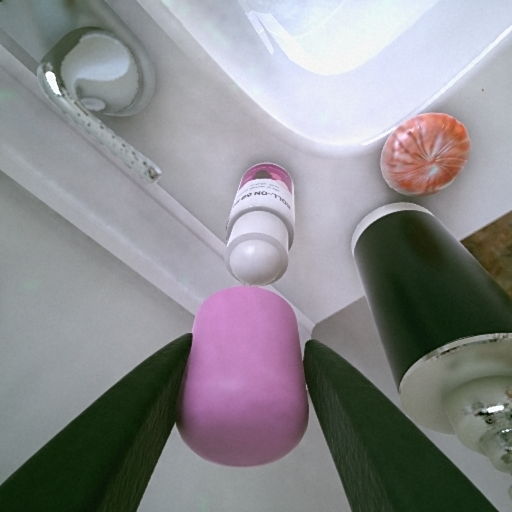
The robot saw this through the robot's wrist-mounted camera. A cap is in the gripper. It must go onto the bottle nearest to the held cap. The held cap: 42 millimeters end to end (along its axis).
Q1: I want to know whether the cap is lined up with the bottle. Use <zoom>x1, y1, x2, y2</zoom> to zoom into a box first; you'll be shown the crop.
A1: <zoom>160, 220, 360, 420</zoom>
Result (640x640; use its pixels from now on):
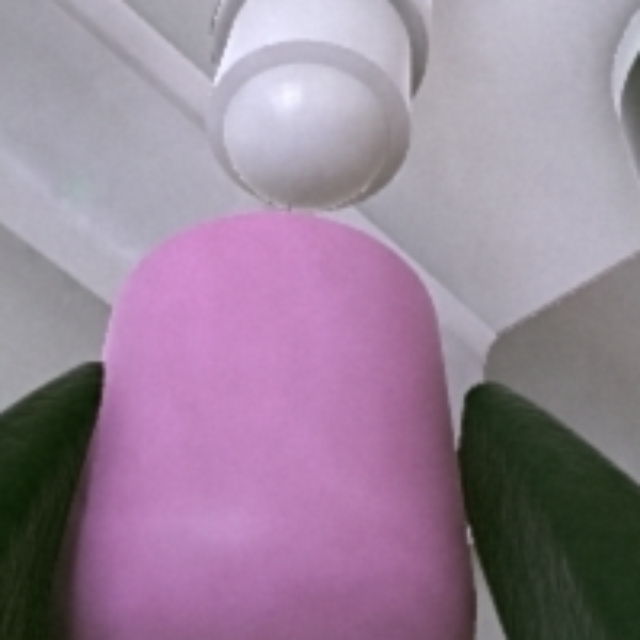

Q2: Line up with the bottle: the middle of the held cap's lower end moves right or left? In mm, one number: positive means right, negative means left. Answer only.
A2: 0

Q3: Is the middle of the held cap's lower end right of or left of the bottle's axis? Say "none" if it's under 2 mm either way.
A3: none

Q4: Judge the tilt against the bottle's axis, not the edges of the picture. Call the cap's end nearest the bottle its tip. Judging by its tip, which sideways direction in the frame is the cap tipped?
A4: Left

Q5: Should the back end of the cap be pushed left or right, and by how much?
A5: Left, 4°

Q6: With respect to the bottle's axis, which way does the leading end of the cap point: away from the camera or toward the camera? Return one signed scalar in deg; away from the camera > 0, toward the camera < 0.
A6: 1

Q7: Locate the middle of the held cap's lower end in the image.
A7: (275, 339)

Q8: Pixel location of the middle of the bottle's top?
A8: (301, 175)

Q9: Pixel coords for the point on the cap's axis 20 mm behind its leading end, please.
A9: (268, 490)

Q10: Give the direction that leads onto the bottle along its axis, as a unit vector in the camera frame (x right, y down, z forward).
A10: [0.08, -0.54, 0.84]

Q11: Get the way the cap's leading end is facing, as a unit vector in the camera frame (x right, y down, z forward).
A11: [0.00, -0.53, 0.85]

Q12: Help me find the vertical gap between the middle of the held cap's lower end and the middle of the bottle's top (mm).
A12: 31

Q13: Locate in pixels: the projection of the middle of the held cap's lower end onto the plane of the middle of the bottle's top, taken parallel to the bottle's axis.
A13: (299, 178)

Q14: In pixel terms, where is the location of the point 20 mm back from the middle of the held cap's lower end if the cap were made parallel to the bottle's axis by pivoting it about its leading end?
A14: (252, 491)
